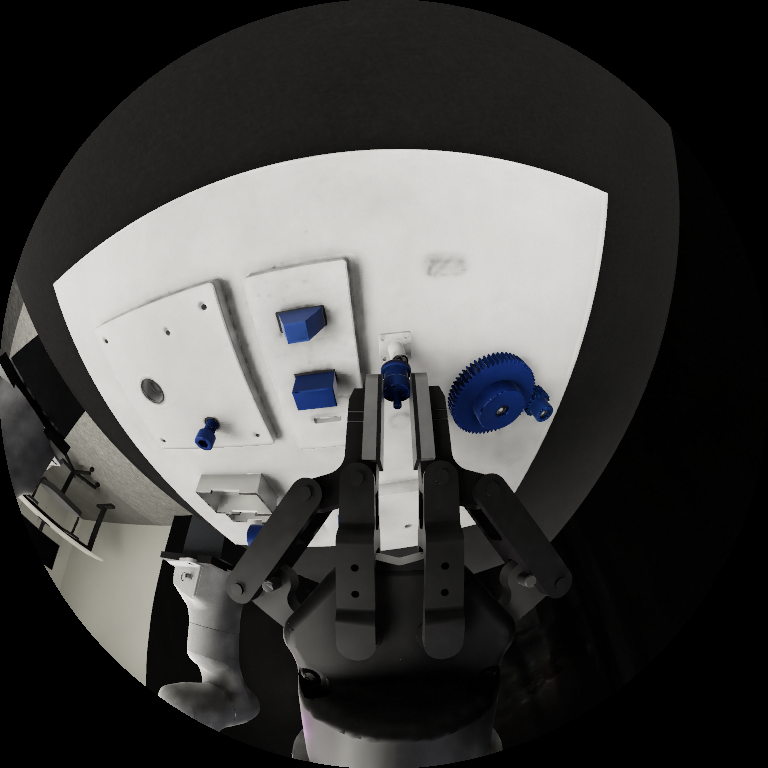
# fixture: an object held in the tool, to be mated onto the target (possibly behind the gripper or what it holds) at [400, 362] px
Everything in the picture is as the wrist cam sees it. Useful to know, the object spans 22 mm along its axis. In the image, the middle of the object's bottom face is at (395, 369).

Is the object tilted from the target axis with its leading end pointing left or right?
right
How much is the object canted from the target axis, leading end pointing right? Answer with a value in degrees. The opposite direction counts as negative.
+10
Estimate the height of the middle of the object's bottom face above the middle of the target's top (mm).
4.5
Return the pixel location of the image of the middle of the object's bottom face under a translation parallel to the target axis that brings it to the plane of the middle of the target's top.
(394, 364)
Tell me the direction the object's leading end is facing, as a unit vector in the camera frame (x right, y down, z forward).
[-0.01, -0.78, 0.62]
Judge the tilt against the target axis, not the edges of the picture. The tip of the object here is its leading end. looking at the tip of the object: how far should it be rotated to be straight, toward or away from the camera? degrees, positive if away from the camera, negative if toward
+13°
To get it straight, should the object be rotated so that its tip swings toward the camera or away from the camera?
Away from the camera
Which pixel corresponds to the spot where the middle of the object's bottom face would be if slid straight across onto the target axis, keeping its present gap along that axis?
(401, 367)
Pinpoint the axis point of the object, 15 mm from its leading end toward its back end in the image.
(396, 394)
